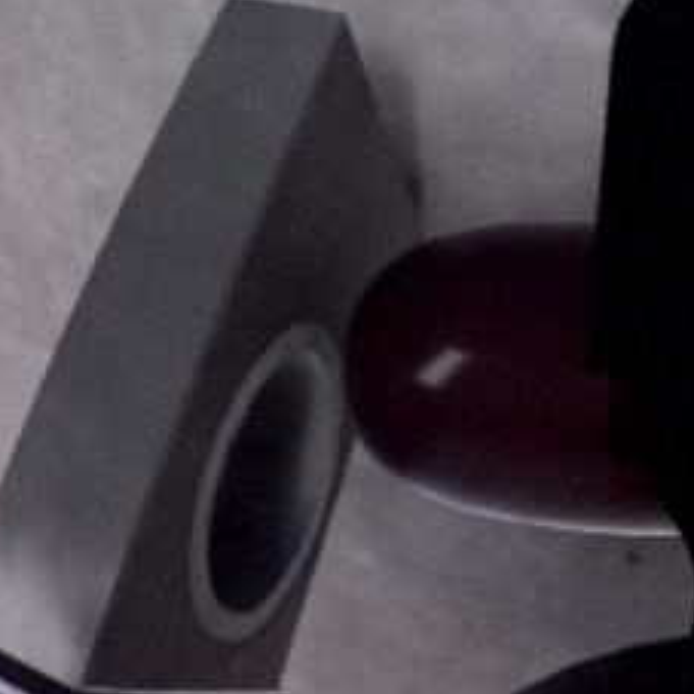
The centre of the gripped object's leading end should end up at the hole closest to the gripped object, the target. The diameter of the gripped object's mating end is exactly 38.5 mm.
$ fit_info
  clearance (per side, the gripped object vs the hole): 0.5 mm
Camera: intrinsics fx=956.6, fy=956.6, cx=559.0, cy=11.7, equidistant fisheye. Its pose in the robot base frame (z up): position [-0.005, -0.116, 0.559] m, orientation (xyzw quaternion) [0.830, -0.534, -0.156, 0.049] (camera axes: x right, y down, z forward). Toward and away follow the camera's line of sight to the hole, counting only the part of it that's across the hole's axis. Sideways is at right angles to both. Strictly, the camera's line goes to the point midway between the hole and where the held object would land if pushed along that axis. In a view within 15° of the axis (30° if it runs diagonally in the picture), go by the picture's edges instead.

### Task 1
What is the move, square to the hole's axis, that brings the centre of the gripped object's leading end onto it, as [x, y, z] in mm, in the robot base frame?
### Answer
[-13.3, -4.1, 17.2]

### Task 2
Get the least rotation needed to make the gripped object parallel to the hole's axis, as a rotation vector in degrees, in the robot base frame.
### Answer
[-3, -1, -3]

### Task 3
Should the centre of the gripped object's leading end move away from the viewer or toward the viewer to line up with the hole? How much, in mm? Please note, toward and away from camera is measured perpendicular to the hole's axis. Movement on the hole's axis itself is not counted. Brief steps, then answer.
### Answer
Leading end at (349, 348), hole at (276, 485)
Gap along the axis ≈ 4.1 mm
Pushed straight in, it lands at (323, 341)
Its miss has a component of 7.0 px away from the viewer
Scale that way ≈ 2.47 px/mm
Offset = 7.0 / 2.47 = 2.8 mm
Answer: toward, 2.8 mm

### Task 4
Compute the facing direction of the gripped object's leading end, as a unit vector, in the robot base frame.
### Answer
[-0.35, 0.93, 0.06]

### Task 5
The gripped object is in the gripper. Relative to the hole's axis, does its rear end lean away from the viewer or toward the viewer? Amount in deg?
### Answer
0°

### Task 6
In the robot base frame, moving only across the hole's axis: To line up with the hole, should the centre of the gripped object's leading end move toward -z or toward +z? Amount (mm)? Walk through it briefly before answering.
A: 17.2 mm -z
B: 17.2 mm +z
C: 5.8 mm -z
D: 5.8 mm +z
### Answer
Move toward the bottom of the picture ≈ 22.0 mm, along [-0.69, -0.21, 0.69]
Move away from the viewer ≈ -2.8 mm, along [-0.66, -0.21, -0.72]
z: 22.0 × 0.69 + -2.8 × -0.72 = 17.2 mm
Answer: B

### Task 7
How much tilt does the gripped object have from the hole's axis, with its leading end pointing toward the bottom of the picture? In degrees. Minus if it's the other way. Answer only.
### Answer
+5

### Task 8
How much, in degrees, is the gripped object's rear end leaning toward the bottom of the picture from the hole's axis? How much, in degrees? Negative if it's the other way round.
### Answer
-5
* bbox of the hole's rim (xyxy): [207, 351, 332, 614]
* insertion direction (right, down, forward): [-0.97, -0.15, 0.17]
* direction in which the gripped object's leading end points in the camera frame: [-0.99, -0.08, 0.14]
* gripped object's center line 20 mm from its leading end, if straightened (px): (483, 381)
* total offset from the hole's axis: 22.2 mm
